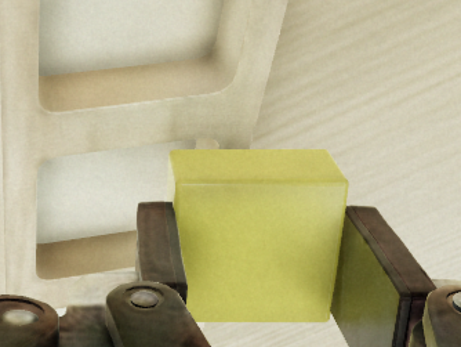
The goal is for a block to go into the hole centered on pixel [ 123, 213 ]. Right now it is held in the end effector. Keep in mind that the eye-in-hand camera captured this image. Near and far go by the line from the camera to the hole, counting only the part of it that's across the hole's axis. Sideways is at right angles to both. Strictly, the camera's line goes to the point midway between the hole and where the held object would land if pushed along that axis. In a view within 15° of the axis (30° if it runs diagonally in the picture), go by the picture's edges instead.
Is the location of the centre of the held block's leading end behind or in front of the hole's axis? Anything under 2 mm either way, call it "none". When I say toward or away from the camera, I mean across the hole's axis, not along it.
none
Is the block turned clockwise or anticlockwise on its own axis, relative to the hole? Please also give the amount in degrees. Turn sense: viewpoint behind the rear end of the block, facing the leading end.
0.9° anticlockwise
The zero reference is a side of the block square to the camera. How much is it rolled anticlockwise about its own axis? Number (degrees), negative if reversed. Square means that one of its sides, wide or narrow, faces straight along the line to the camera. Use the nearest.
-21.8
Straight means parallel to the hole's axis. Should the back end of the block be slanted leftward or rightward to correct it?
It should be slanted rightward.
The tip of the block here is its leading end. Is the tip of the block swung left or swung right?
It's swung right.
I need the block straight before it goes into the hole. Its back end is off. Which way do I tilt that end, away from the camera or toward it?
Away from the camera.
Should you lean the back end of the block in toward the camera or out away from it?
away
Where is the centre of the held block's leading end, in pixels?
(242, 217)
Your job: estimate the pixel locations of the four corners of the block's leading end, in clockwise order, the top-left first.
(168, 147), (328, 147), (311, 282), (162, 282)
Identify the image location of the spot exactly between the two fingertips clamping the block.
(249, 248)
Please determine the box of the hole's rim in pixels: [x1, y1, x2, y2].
[34, 136, 223, 283]
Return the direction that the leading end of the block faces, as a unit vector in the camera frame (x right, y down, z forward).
[0.03, -0.44, 0.90]
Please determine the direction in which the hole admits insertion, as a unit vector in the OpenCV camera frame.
[-0.22, -0.72, 0.66]
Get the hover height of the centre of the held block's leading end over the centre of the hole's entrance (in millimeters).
14.1
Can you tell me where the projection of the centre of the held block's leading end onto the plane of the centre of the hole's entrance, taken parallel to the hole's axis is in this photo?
(219, 171)
